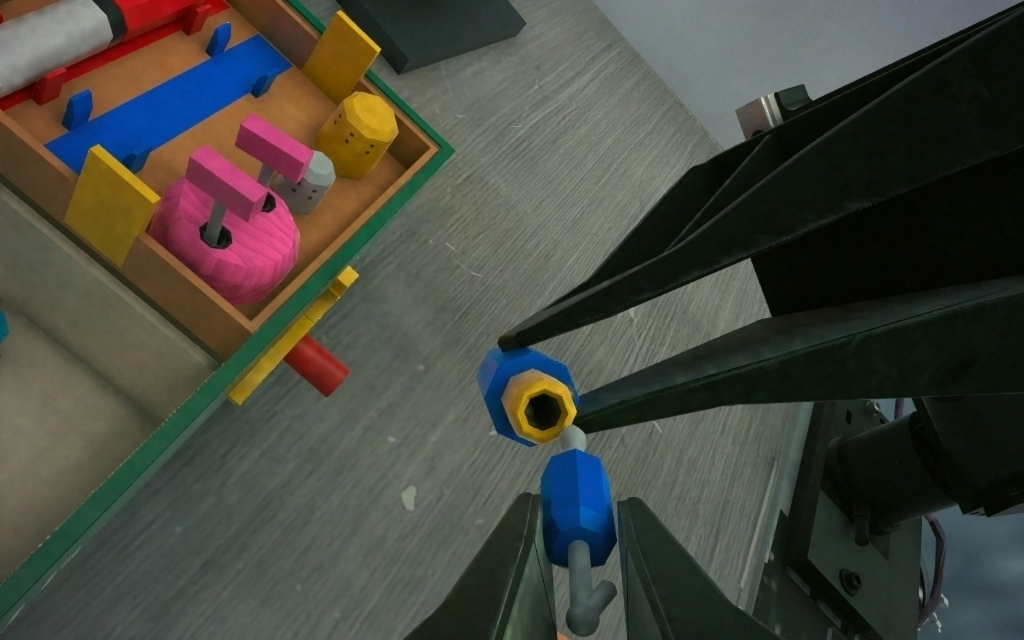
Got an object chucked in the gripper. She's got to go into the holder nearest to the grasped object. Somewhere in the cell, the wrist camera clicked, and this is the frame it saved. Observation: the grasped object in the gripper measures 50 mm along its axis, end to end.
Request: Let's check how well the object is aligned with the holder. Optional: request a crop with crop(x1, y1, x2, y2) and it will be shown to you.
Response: crop(480, 350, 660, 530)
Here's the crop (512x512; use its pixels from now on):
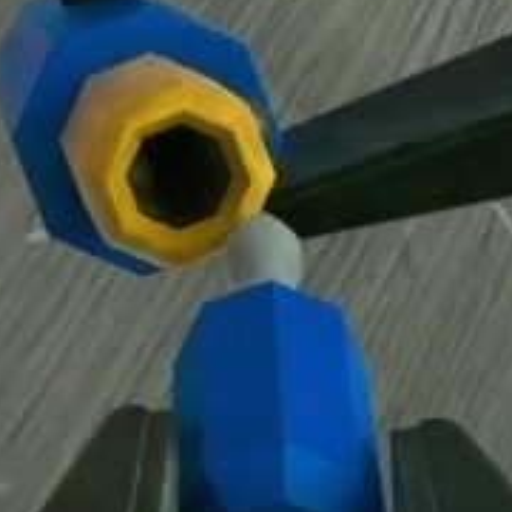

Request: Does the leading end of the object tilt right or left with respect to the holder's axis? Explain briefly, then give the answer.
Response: Leading end at (260, 224)
20 mm back along its center line: (270, 393)
If it were straight, that would be at (319, 302)
The difference has a component of 46.0 px left
At about 20.07 px/mm, that's 46.0 / 20.07 = 2.3 mm
Its rear end leans asin(2.3 / 20) = 7° that way, so its leading end points right
Final answer: Right

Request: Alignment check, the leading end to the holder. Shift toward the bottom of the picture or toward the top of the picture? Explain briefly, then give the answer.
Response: Leading end at (260, 224), holder at (182, 178)
Gap along the axis ≈ 1.3 mm
Pushed straight in, it lands at (257, 219)
Its miss has a component of 42.2 px toward the bottom of the picture
Scale that way ≈ 16.85 px/mm
Offset = 42.2 / 16.85 = 2.5 mm
Final answer: Up

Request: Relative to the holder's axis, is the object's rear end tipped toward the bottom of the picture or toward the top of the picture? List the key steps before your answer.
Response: Leading end at (260, 224)
20 mm back along its center line: (270, 393)
If it were straight, that would be at (319, 302)
The difference has a component of 93.5 px toward the bottom of the picture
At about 20.01 px/mm, that's 93.5 / 20.01 = 4.7 mm
Its rear end leans asin(4.7 / 20) = 14° that way, so its leading end points toward the top of the picture
Final answer: Down

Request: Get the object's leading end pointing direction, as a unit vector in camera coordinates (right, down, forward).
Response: [0.05, -0.28, 0.96]

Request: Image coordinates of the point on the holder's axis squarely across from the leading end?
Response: (184, 182)
